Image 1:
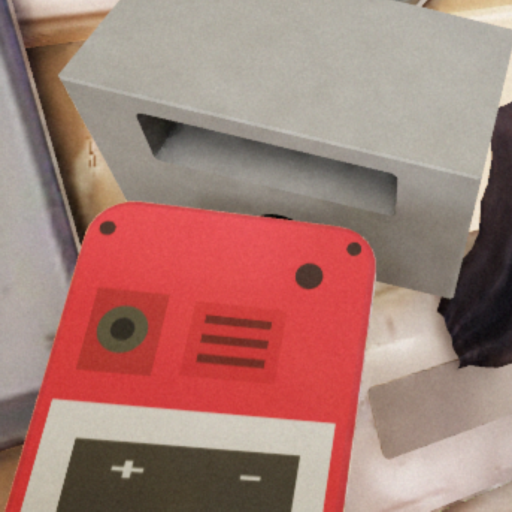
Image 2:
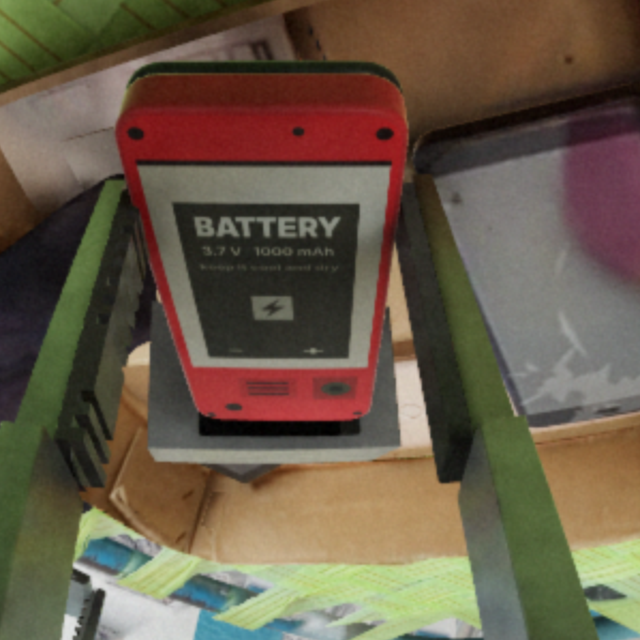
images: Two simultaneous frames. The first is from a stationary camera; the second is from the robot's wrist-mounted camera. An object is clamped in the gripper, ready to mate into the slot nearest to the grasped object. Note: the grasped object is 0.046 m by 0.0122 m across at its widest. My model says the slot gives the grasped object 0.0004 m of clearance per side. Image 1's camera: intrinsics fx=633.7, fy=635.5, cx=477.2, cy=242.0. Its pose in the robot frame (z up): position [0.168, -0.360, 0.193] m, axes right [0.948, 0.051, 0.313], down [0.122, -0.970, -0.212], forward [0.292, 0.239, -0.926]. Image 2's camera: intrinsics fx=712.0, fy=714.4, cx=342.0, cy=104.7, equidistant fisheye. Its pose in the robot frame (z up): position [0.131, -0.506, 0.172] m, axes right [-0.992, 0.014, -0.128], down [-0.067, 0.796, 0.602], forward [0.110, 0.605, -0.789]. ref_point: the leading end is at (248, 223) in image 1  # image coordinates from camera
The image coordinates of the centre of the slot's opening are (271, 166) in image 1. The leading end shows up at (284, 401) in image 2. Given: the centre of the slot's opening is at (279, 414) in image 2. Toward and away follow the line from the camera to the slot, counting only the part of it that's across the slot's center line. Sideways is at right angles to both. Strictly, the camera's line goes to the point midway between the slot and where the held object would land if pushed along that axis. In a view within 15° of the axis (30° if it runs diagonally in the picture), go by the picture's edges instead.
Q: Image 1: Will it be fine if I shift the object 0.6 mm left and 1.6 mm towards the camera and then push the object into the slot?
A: No. Tilt the object's rear end 13° left and 11° towards the camera, pivoting on its leading end. Turn it 3° counterclockwise, as seen from its rear end. Then make that move, and push it straight in.
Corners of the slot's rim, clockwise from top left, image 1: (134, 111), (397, 174), (395, 217), (155, 159)
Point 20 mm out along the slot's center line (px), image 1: (227, 258)
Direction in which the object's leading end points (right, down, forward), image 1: [0.08, -0.95, 0.32]
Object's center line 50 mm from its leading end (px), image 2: (275, 305)
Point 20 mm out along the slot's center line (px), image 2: (287, 402)
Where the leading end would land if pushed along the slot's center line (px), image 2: (279, 409)
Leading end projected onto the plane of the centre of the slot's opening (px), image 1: (272, 172)

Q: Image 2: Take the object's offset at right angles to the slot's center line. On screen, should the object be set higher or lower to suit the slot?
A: lower

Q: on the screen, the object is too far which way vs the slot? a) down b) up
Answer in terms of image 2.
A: b
